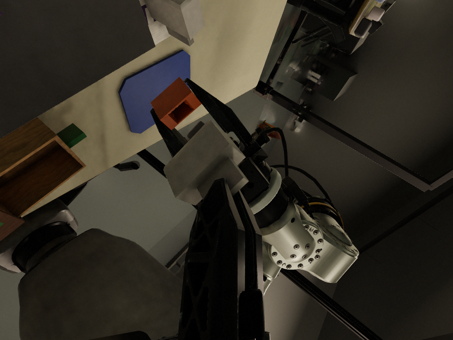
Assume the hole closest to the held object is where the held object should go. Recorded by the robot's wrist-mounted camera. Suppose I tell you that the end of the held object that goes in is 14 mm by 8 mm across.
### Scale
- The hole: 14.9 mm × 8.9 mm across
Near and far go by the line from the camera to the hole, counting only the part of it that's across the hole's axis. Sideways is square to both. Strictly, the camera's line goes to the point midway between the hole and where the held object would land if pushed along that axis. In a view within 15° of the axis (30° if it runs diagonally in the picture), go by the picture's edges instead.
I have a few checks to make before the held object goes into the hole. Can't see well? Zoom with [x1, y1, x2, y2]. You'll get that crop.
[130, 80, 260, 210]
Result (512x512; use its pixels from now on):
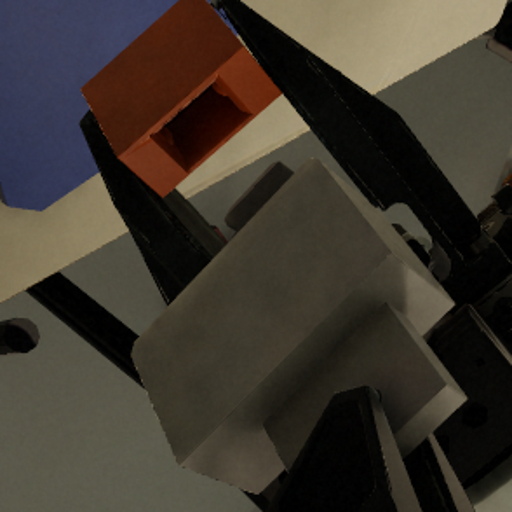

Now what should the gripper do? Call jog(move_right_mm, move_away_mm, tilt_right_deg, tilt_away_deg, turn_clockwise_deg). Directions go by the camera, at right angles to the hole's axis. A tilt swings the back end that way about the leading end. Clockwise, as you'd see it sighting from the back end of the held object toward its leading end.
jog(-2.0, 1.6, 0, 0, 7)

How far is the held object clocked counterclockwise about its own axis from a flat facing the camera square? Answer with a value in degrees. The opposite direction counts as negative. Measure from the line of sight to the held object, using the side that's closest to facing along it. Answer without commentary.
15
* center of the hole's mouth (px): [202, 124]
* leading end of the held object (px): [259, 192]
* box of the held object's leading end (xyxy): [223, 156, 296, 226]
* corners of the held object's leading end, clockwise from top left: [272, 156], [296, 175], [247, 226], [223, 209]
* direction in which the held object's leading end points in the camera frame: [-0.44, -0.64, 0.63]
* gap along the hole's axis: 28.9 mm
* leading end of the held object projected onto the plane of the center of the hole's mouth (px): [206, 112]
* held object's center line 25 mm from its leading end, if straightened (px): [316, 277]
